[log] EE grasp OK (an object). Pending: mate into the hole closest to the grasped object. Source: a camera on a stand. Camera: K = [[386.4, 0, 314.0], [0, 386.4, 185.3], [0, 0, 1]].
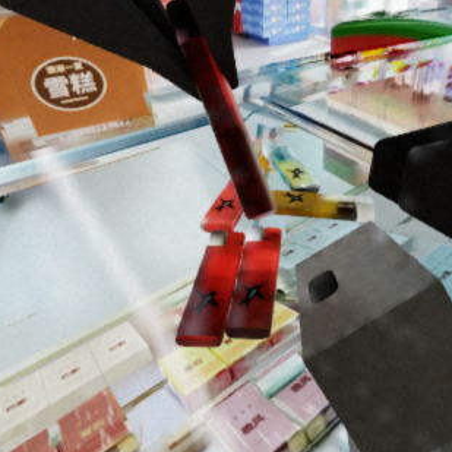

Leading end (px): [263, 216]
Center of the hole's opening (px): [322, 285]
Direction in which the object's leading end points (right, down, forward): [0.37, 0.93, -0.08]
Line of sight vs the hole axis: 70°
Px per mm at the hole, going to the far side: 1.0
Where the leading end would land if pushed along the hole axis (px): [308, 288]
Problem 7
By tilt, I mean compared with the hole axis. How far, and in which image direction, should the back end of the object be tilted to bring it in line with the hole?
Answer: 10° to the left
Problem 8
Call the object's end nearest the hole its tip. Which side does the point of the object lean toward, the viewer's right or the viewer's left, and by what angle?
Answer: The viewer's left, 10°
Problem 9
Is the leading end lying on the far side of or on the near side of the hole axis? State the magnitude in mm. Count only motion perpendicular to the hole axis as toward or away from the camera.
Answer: Far side, 5.4 mm
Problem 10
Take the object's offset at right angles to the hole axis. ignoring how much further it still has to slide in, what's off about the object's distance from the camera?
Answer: it's too far
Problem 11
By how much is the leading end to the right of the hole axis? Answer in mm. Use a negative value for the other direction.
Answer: -4.9
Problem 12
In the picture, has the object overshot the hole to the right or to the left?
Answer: It has overshot to the left.
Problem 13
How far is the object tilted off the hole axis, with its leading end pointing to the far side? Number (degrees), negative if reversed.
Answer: -11
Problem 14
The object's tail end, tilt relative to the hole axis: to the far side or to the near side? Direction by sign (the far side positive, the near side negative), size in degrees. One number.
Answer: 11
